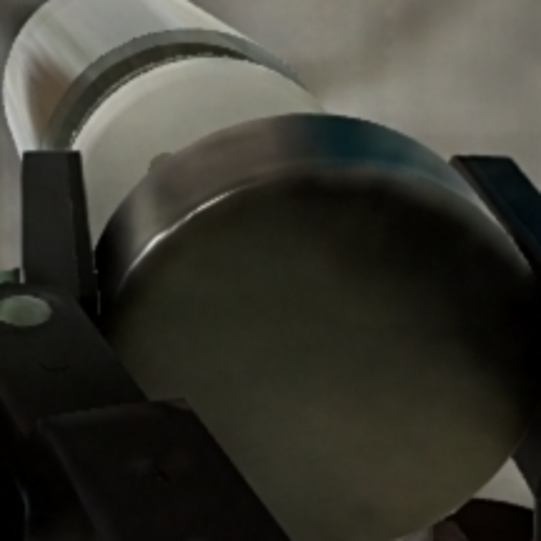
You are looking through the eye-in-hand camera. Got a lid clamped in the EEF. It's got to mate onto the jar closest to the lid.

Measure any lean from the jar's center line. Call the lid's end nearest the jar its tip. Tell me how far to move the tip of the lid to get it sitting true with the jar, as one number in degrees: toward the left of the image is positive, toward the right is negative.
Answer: 2°
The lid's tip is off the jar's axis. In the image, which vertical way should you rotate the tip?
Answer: Down
